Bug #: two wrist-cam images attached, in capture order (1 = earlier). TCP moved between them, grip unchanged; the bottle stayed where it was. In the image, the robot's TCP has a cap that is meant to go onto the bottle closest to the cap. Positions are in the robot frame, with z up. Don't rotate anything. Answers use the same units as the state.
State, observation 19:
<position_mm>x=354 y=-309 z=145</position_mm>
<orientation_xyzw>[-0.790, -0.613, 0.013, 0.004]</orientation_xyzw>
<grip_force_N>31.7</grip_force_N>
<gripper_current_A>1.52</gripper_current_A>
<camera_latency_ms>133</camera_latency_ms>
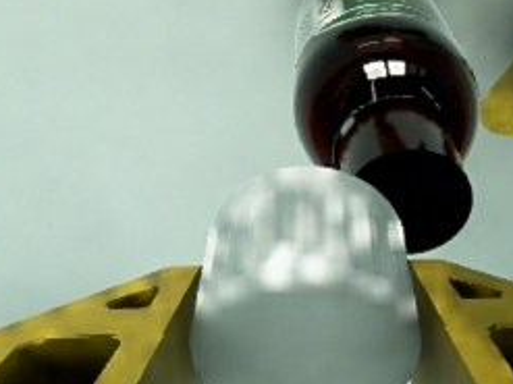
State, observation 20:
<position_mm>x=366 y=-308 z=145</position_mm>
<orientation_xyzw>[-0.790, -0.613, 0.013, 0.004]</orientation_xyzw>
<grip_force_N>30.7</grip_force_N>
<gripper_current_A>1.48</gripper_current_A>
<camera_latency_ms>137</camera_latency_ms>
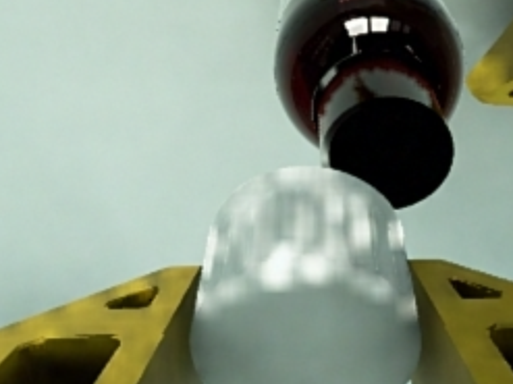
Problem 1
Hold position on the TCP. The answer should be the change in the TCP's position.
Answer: x=0 y=0 z=0
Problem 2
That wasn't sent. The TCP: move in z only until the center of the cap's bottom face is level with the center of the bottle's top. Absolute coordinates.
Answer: x=366 y=-308 z=120
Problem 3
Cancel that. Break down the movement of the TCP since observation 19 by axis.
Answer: x=12 y=1 z=0
